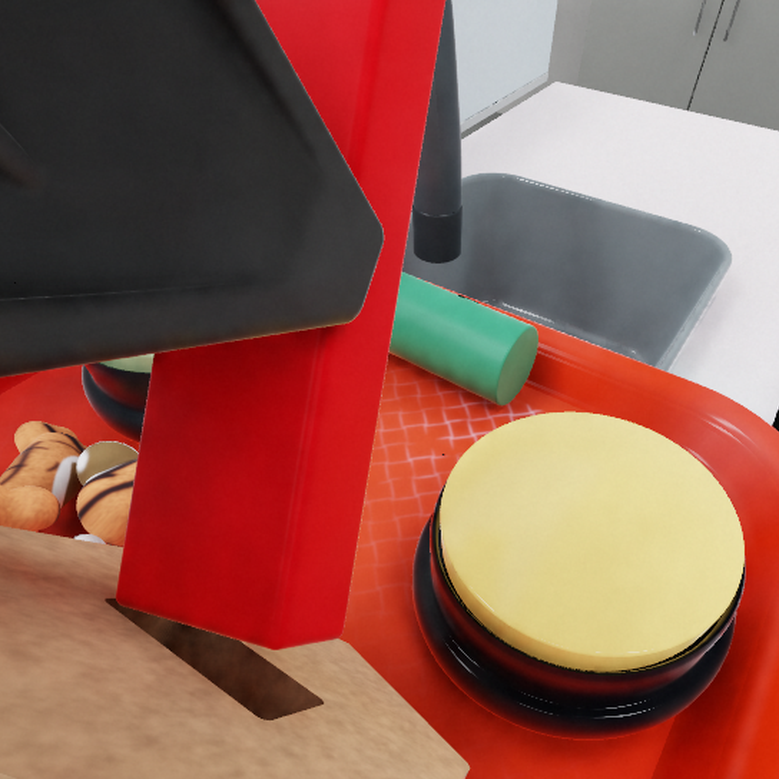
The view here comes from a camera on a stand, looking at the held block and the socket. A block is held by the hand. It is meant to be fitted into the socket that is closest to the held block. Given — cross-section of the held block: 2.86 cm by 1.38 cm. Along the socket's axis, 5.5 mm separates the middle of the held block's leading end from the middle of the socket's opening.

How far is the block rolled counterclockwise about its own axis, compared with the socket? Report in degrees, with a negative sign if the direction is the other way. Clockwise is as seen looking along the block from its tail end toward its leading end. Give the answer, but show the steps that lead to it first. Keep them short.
Across its leading end, its midline runs from [184, 627] to [266, 619]
Matched to the socket, that would run from [189, 628] to [262, 618]
So it's rolled about 6° clockwise
Answer: -6

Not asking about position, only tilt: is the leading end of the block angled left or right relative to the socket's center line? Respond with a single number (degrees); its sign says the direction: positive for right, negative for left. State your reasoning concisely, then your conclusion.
Leading end at [229, 623]
50 mm back along its center line: [287, 257]
If it were straight, that would be at [409, 303]
The difference has a component of 132.6 px left
At about 8.04 px/mm, that's 132.6 / 8.04 = 16.5 mm
Its tail end leans asin(16.5 / 50) = 19° that way, so its leading end points right
Answer: 19

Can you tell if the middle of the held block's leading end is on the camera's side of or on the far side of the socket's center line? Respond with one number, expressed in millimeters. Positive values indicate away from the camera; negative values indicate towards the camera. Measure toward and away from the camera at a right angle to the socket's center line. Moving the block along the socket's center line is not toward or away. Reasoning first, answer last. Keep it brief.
Leading end at [229, 623], socket at [218, 652]
Gap along the axis ≈ 5.5 mm
Pushed straight in, it lands at [209, 658]
Its miss has a component of 9.2 px towards the camera
Scale that way ≈ 2.76 px/mm
Offset = 9.2 / 2.76 = 3.3 mm
Answer: -3.3

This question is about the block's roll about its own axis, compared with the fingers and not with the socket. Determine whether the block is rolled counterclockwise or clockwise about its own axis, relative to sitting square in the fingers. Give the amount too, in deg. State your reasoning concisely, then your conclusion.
Across its leading end, its midline runs from [184, 627] to [266, 619]
Square in the fingers, that would run from [178, 625] to [272, 621]
So it's rolled about 10° counterclockwise
Answer: 10° counterclockwise

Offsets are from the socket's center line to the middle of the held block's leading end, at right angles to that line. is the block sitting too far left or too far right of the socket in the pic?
too far left

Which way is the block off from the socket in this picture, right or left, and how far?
Left, 0.7 mm

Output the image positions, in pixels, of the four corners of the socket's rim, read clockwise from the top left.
[99, 597], [186, 602], [327, 703], [264, 722]

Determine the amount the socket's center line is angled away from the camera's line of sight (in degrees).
70
